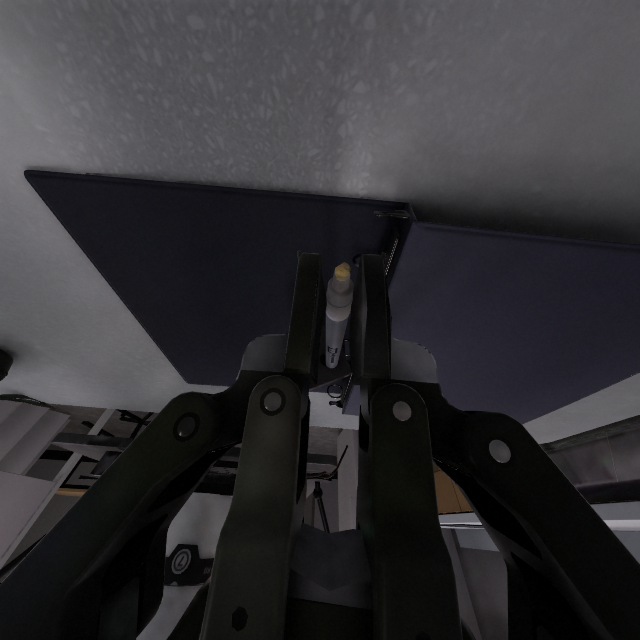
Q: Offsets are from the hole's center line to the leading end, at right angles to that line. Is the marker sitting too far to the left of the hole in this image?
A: No

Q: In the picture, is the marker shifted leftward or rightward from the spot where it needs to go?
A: It's shifted rightward.

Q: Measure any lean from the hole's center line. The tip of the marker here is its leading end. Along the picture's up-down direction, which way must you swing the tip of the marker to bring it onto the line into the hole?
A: Upward

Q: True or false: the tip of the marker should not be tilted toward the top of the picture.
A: False

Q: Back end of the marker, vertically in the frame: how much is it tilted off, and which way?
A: 2°, up

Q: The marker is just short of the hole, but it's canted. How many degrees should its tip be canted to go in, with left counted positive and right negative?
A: +5°

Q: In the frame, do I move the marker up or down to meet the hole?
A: up

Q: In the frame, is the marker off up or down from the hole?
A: down
